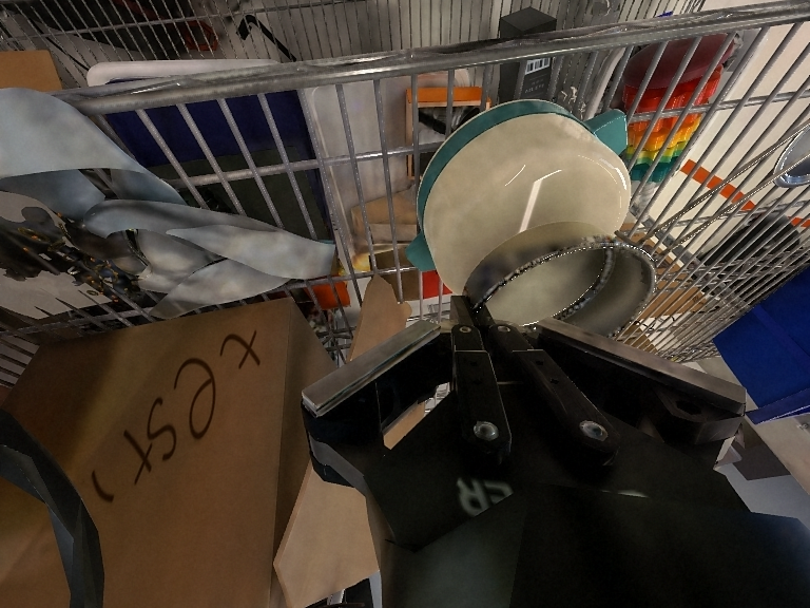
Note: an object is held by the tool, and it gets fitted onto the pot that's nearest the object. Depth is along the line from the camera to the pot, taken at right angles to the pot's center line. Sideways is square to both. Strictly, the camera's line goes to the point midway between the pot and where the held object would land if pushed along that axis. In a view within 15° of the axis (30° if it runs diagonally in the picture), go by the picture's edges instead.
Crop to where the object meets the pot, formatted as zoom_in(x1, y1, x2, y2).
zoom_in(300, 30, 680, 410)
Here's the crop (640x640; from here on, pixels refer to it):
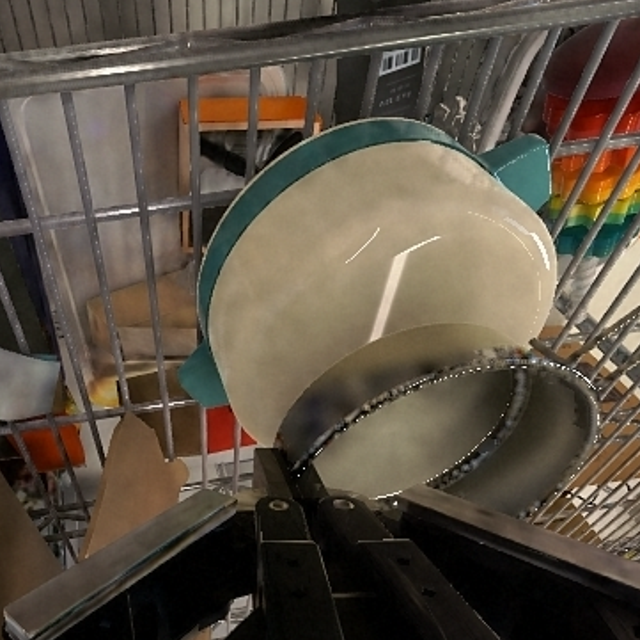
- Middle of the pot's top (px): [393, 373]
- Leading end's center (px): [392, 428]
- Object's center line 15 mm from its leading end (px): [411, 458]
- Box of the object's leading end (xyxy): [272, 319, 520, 504]
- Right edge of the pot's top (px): [548, 284]
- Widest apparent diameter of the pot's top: 327 px
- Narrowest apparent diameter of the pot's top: 183 px
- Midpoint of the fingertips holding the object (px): [277, 475]
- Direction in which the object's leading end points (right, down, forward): [-0.13, -0.73, 0.67]
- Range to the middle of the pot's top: 20.6 cm
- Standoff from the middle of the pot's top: 19.9 mm
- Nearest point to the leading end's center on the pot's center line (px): [417, 412]
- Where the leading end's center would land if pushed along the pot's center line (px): [370, 389]
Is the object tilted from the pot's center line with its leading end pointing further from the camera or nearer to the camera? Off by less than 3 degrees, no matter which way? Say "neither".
Further
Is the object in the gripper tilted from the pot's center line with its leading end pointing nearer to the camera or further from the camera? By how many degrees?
5 degrees further
